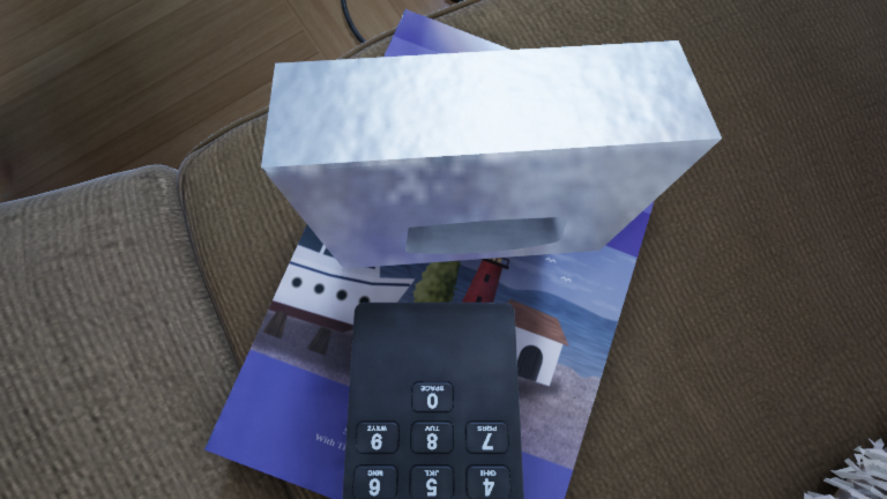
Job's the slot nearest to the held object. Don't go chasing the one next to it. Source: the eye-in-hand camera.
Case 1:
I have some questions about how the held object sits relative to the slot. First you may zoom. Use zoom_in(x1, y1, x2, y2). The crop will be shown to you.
zoom_in(190, 49, 640, 499)
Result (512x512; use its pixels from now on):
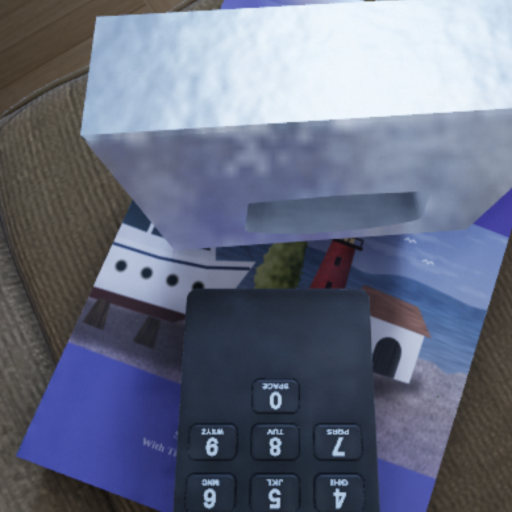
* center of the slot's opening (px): (335, 215)
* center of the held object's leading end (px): (279, 290)
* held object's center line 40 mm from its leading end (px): (277, 460)
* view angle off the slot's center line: 67.2 degrees
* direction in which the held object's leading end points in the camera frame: [0.00, -0.96, 0.27]
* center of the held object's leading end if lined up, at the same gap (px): (343, 279)
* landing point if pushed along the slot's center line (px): (274, 228)
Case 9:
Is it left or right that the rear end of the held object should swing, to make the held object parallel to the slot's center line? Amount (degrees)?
right, 4.7 degrees
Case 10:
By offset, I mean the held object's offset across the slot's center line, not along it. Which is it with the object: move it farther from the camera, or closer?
Move it closer to the camera, 5.1 mm.
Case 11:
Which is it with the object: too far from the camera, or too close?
Too far from the camera, 5.1 mm.
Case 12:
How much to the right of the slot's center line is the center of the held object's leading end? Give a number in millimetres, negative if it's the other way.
-16.7
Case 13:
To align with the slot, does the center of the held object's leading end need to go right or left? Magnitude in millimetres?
right, 16.7 mm
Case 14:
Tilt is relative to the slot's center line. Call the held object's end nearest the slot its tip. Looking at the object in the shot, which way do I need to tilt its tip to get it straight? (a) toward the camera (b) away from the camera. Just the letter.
b
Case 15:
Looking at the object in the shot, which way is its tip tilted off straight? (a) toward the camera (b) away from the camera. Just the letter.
a
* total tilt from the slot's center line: 7.2 degrees
